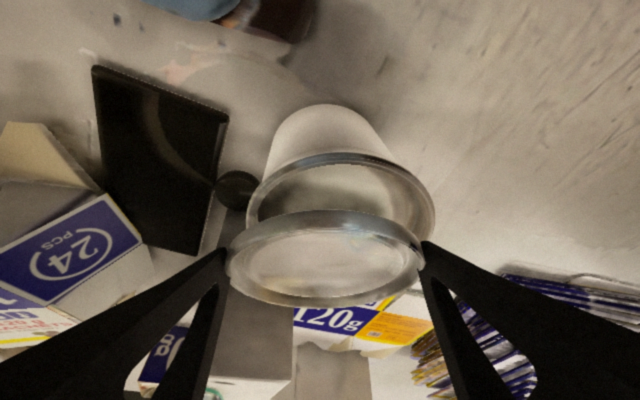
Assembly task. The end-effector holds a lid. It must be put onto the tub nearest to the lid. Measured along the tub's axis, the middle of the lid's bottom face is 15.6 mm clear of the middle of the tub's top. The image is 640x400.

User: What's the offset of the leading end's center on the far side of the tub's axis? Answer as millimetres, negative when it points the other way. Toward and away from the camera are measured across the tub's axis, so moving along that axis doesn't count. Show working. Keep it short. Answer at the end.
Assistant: Leading end at (324, 263), tub at (339, 235)
Gap along the axis ≈ 15.6 mm
Pushed straight on, it lands at (324, 236)
Its miss has a component of 1.4 px farther from the camera
Scale that way ≈ 1.33 px/mm
Offset = 1.4 / 1.33 = 1.1 mm
Final answer: 1.1
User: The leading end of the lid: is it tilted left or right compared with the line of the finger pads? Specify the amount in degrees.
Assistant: Right, 1°
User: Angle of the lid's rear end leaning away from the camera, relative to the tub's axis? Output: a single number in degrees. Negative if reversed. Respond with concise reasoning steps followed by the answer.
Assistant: Leading end at (324, 263)
10 mm back along its center line: (324, 284)
If it were straight, that would be at (324, 282)
The difference has a component of 2.3 px farther from the camera
At about 1.26 px/mm, that's 2.3 / 1.26 = 1.8 mm
Its rear end leans asin(1.8 / 10) = 10° that way, so its leading end points closer to the camera
Final answer: 10
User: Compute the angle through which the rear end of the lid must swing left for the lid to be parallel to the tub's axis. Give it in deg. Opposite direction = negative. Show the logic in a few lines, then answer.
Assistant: Leading end at (324, 263)
10 mm back along its center line: (324, 284)
If it were straight, that would be at (324, 282)
The difference has a component of 0.5 px right
At about 2.32 px/mm, that's 0.5 / 2.32 = 0.2 mm
Its rear end leans asin(0.2 / 10) = 1° that way, so its leading end points left
Final answer: 1
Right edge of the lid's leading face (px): (418, 259)
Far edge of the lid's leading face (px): (326, 295)
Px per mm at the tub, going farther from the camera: 1.3
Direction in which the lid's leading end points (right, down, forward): [-0.02, -0.79, 0.62]
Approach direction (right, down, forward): [0.01, -0.66, 0.75]
